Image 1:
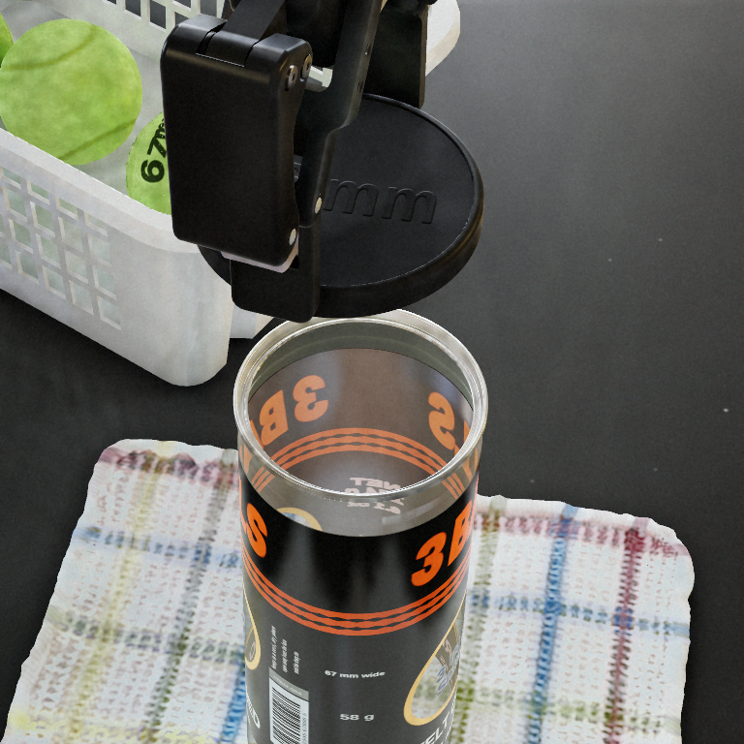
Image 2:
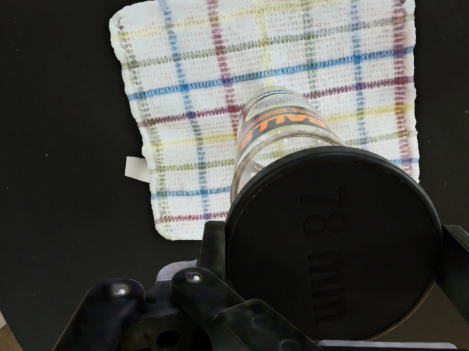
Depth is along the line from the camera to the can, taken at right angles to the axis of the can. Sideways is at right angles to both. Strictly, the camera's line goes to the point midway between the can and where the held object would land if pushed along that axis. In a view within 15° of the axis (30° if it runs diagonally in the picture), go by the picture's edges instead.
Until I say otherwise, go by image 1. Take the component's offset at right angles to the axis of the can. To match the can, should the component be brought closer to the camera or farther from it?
Closer

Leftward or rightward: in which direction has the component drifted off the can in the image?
Leftward

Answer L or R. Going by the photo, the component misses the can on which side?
L
